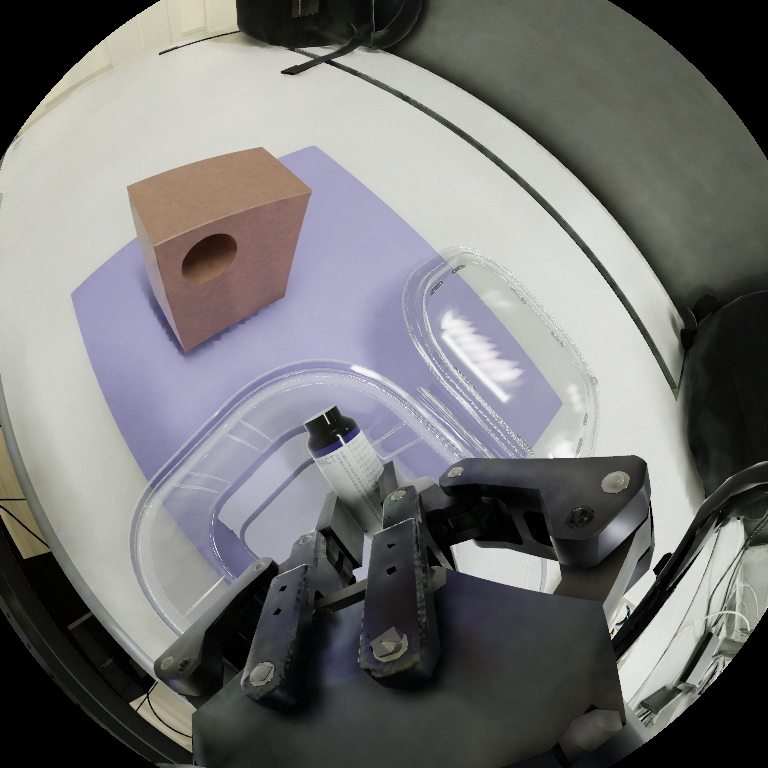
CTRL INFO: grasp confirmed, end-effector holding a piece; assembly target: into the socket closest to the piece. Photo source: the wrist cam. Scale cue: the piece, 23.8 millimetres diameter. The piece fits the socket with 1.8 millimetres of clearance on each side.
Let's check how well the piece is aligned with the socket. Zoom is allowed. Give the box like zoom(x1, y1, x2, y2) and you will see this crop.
zoom(80, 120, 500, 540)
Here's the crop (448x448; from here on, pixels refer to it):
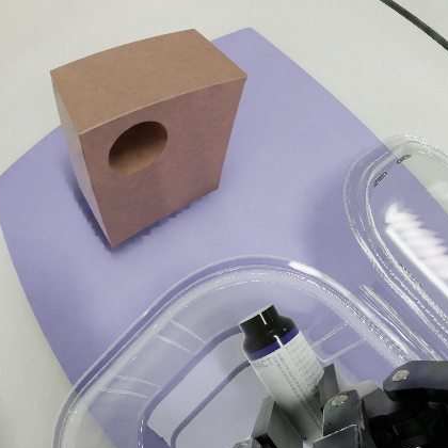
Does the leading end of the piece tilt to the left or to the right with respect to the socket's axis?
right
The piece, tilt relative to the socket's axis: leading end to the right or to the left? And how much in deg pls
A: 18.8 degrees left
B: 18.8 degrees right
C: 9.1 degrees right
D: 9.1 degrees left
C
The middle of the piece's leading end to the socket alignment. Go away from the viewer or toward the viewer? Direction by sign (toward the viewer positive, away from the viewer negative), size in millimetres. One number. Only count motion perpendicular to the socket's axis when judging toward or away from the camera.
+20.7
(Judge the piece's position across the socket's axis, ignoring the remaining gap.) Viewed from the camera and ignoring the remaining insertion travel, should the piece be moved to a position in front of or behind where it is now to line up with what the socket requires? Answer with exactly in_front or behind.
in_front
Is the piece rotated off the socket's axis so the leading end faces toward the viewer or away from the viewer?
toward
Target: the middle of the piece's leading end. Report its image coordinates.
(255,313)
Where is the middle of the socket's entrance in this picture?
(138,148)
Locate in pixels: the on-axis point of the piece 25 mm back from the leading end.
(287,367)
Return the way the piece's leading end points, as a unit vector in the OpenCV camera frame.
[-0.48, -0.87, -0.10]
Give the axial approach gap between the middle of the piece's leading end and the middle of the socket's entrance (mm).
79.5
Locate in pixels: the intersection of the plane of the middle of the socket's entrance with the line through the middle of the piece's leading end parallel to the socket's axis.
(151,174)
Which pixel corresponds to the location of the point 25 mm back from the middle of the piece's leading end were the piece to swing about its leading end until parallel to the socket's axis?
(296,363)
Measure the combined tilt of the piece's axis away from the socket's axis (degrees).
13.6
